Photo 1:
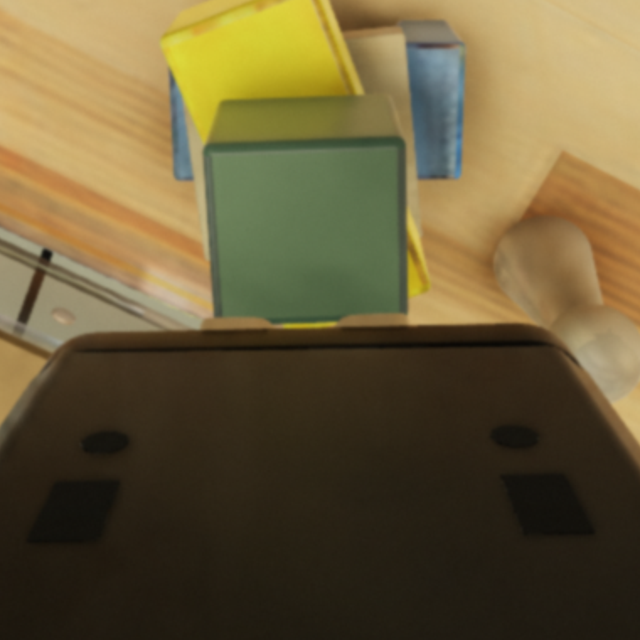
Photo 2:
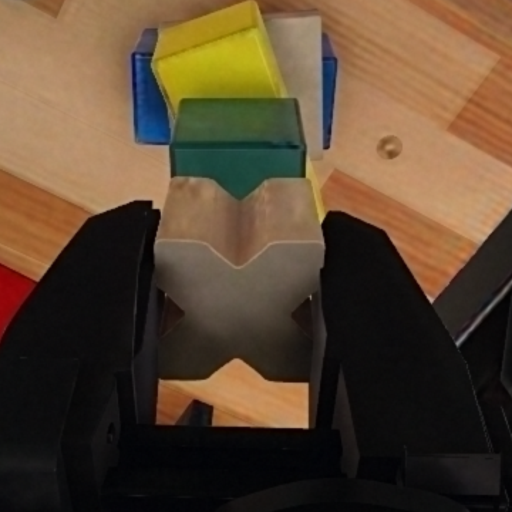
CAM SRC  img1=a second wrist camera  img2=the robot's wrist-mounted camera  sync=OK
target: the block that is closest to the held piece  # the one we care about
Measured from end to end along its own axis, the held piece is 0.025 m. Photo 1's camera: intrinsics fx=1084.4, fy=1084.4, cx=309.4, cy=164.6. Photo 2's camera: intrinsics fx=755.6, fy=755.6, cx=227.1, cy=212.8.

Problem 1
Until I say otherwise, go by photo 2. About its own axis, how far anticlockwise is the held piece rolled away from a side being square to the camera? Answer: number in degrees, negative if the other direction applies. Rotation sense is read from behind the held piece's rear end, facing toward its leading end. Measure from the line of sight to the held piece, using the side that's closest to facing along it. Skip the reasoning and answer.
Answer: 0.3
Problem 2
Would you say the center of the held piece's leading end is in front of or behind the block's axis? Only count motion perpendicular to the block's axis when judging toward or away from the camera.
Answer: In front
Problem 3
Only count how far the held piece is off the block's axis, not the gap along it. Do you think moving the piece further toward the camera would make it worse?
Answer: Yes
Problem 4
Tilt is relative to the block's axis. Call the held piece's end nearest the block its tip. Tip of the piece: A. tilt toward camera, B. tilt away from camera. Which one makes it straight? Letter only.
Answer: A
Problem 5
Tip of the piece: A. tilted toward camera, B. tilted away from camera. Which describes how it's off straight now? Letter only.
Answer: B
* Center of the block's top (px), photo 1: (307, 236)
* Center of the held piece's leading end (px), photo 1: (306, 403)
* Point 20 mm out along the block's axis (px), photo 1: (307, 291)
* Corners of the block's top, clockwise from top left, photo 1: (200, 146), (407, 138), (409, 323), (213, 330)
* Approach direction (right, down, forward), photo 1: [0.00, -0.29, 0.96]
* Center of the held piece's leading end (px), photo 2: (239, 240)
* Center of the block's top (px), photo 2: (238, 204)
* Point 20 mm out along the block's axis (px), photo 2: (237, 252)
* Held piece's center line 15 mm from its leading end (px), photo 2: (238, 282)
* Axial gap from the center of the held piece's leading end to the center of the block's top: 31.8 mm
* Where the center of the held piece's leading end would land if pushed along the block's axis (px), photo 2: (239, 165)
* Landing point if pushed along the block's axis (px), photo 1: (307, 297)
